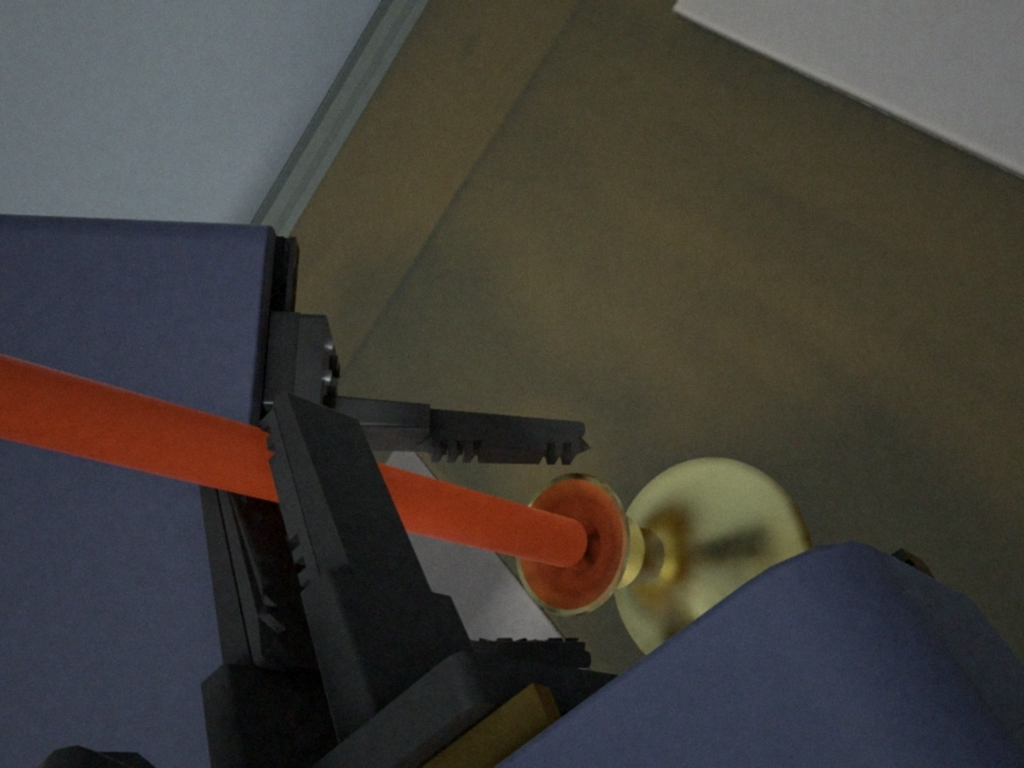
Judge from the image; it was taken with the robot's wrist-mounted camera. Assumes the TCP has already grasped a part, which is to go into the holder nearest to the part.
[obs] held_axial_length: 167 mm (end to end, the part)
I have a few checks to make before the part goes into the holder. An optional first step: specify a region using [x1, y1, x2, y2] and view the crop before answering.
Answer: [470, 390, 740, 660]
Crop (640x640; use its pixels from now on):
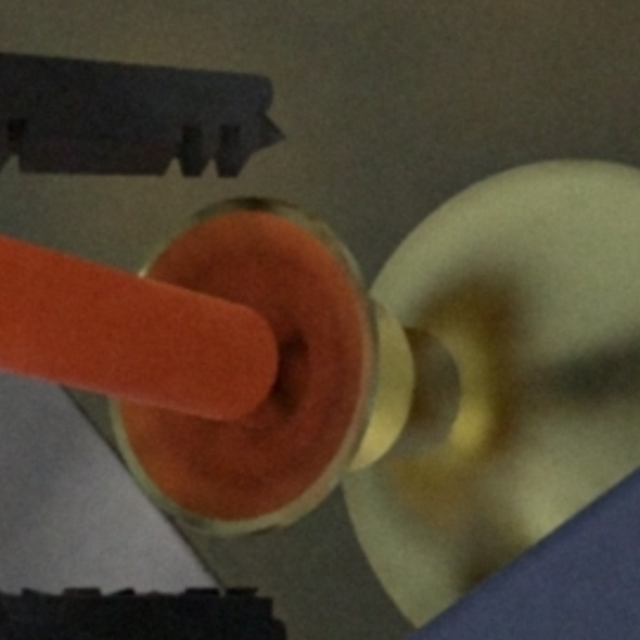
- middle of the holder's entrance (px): (233, 363)
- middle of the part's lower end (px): (234, 363)
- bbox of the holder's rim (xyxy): [119, 217, 356, 514]
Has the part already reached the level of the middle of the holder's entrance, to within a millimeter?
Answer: no
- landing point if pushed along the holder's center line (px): (270, 369)
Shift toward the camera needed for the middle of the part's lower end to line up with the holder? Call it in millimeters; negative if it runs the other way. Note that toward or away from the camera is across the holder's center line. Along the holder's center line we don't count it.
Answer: -4.9
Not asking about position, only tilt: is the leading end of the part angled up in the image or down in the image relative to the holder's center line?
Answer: down
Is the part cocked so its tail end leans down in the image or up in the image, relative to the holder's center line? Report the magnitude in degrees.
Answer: up, 2.7°
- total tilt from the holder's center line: 3.5°
